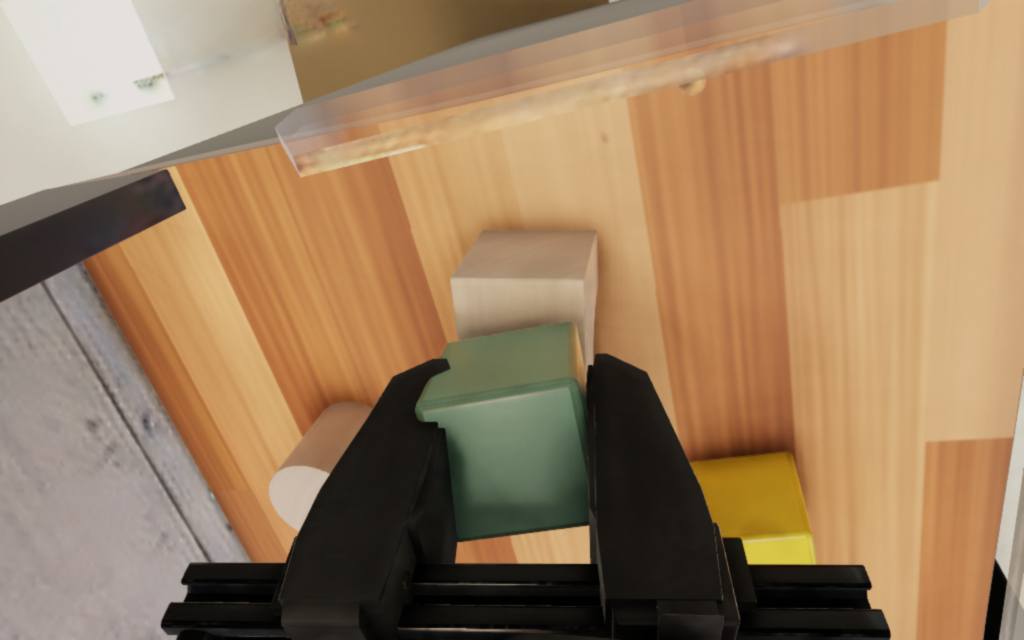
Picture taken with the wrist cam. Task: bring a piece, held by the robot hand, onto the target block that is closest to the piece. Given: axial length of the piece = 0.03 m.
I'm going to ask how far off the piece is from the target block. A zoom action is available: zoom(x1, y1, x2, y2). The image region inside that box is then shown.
zoom(210, 100, 750, 640)
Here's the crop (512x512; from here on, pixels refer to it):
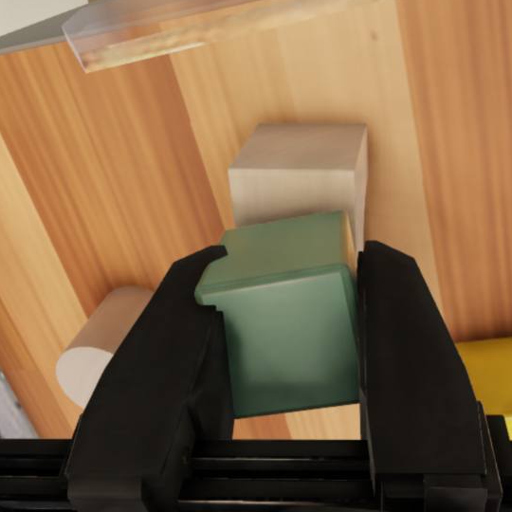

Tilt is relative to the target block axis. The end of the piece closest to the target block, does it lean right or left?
It leans left.

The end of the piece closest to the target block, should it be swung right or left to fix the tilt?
It should be swung right.

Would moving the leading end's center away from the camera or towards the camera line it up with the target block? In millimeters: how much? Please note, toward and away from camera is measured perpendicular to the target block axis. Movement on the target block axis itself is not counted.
Away, 8.3 mm

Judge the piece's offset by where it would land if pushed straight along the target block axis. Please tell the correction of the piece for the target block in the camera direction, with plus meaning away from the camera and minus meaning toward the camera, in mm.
+8.3 mm

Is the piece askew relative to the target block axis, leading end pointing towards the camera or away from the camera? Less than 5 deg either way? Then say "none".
Away

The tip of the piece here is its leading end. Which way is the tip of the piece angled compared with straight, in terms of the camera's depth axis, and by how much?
Away from the camera, 11°

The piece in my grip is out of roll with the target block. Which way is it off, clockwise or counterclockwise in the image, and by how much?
Counterclockwise, by 9°.

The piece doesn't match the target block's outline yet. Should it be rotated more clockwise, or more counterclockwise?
It should be rotated more clockwise.

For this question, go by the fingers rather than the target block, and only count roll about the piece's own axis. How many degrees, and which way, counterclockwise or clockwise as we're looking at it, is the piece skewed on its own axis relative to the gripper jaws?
9 degrees counterclockwise

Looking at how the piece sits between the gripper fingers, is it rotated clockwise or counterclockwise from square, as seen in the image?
Counterclockwise
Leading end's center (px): [296, 275]
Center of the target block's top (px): [298, 283]
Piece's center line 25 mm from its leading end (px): [287, 333]
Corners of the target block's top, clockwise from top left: [225, 168], [354, 170], [361, 383], [254, 373]
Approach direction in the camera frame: [0.21, -0.47, 0.86]
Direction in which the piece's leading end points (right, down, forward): [0.08, -0.33, 0.94]
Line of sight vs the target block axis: 37 deg
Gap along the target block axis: 8.4 mm
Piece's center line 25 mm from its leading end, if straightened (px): [270, 350]
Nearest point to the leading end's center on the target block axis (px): [291, 304]
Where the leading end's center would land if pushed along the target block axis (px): [302, 255]
